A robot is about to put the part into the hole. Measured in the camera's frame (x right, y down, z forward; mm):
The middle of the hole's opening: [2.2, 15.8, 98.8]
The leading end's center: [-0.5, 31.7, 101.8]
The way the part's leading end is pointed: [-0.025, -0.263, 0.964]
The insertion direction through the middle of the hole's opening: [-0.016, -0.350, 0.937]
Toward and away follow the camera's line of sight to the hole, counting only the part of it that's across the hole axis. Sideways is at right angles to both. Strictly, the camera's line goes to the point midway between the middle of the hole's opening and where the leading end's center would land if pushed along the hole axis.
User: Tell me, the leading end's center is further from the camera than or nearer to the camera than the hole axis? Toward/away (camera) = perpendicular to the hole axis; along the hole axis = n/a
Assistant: further
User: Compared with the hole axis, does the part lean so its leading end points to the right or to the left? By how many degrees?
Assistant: left, 1 degree
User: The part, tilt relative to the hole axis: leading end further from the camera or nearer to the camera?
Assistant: further
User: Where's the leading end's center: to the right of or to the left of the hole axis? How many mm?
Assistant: left, 3.3 mm
